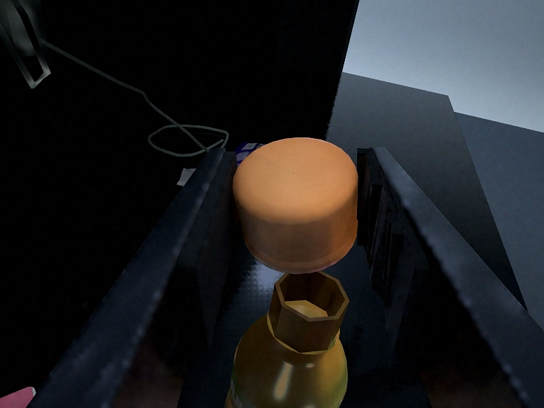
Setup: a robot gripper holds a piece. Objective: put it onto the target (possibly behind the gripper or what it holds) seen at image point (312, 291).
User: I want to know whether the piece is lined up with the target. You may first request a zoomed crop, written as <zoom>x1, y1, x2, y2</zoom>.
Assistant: <zoom>140, 88, 460, 408</zoom>
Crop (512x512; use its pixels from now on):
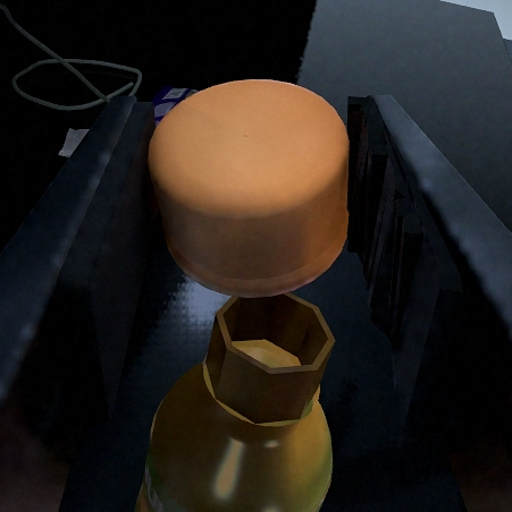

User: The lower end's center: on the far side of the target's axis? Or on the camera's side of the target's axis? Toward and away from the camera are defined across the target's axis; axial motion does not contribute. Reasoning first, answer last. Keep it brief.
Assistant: Lower end at x=255, y=219, target at x=275, y=326
Gap along the axis ≈ 31.4 mm
Pushed straight on, it lands at x=224, y=348
Its miss has a component of 35.4 px towards the camera
Scale that way ≈ 3.5 px/mm
Offset = 35.4 / 3.5 = 10.1 mm
Final answer: camera's side

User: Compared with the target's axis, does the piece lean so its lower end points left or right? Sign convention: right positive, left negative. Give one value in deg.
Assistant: 12

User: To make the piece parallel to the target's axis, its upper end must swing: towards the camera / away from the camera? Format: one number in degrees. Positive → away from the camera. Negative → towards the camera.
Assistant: 19
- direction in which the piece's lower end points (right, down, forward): [0.13, 0.69, 0.72]
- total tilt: 22°
